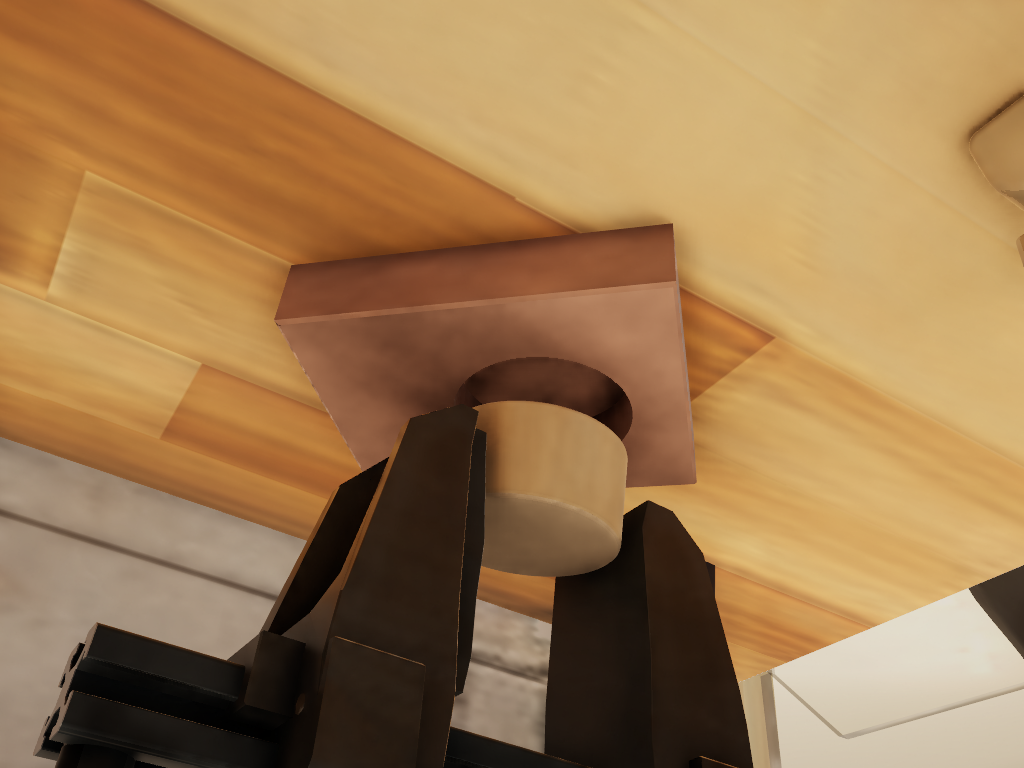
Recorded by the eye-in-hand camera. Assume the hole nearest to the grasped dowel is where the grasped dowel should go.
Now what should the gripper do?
Tilt the grasped dowel's tail end 4 deg right and 6 deg to the near side, pivoting on its leading end. Shift the grasped dowel 1 mm right and 3 mm to the far side. Then push it straight in.
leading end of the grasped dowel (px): (535, 448)
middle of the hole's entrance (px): (542, 415)
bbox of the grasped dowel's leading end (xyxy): [444, 398, 627, 491]
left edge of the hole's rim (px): (453, 409)
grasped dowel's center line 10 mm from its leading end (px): (526, 510)
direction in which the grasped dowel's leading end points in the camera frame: [0.13, -0.83, 0.54]
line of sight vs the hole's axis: 53 deg
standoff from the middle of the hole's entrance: 8 mm
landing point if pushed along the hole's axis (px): (538, 403)
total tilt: 7 deg
